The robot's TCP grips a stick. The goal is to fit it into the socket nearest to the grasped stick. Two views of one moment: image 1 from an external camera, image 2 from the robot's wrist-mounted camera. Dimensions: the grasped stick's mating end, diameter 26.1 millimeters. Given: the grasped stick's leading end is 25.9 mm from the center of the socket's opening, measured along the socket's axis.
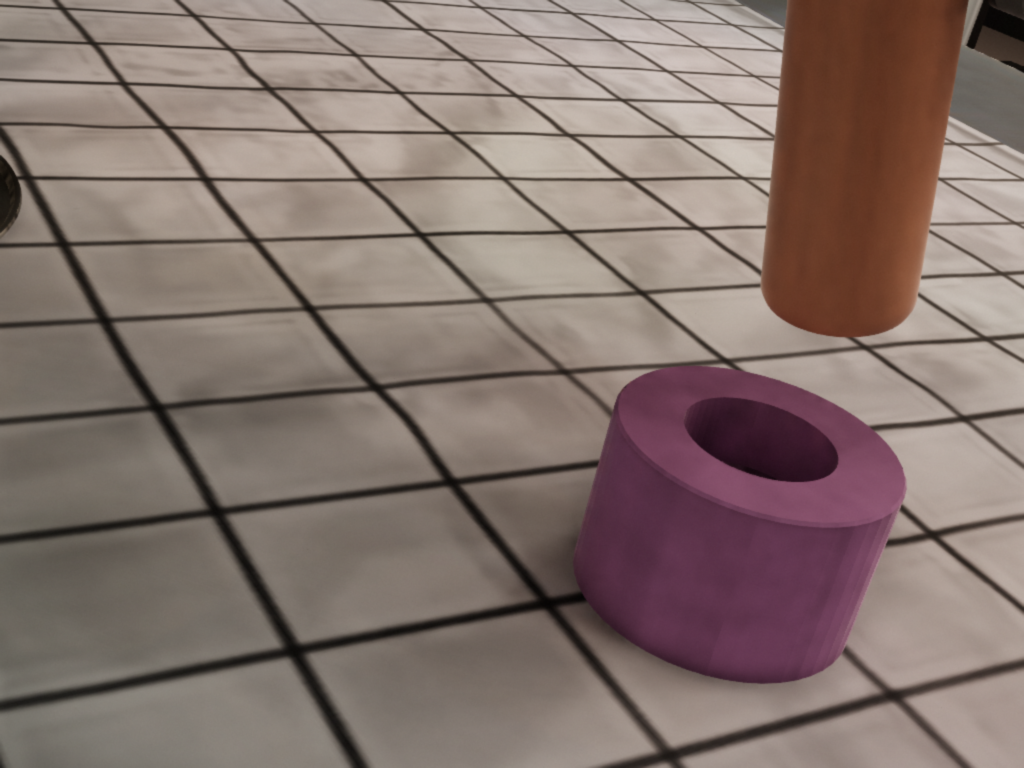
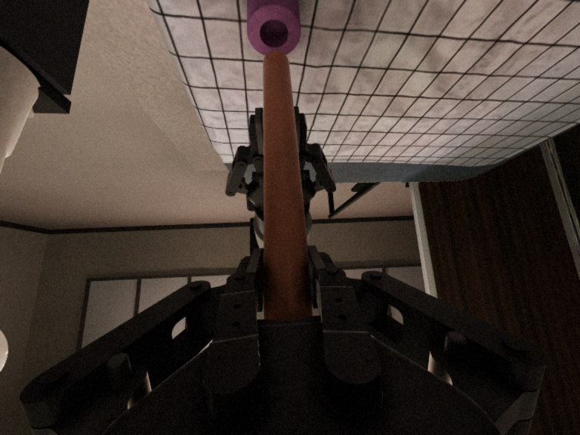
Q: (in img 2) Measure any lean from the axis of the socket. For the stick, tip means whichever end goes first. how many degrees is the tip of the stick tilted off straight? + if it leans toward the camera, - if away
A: -15.0°
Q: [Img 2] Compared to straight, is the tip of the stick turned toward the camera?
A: No
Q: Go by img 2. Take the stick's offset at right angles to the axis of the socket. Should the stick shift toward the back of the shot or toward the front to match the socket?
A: Toward the front
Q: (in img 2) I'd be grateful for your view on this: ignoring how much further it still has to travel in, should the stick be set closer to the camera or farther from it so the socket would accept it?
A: closer
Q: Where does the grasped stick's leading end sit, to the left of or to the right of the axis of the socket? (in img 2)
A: right
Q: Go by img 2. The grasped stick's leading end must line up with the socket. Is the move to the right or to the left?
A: left
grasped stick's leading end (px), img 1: [836, 299]
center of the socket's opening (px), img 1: [760, 437]
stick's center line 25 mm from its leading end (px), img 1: [855, 167]
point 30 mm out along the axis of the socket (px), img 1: [812, 283]
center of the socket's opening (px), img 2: [274, 34]
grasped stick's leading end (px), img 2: [276, 63]
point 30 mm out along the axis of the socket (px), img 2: [275, 59]
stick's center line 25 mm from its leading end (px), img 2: [276, 78]
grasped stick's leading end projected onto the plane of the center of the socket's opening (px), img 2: [275, 42]
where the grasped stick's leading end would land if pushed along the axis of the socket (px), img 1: [792, 428]
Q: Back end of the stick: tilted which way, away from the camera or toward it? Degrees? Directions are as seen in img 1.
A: Toward the camera, 11.8°
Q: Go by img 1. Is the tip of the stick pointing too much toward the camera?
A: No
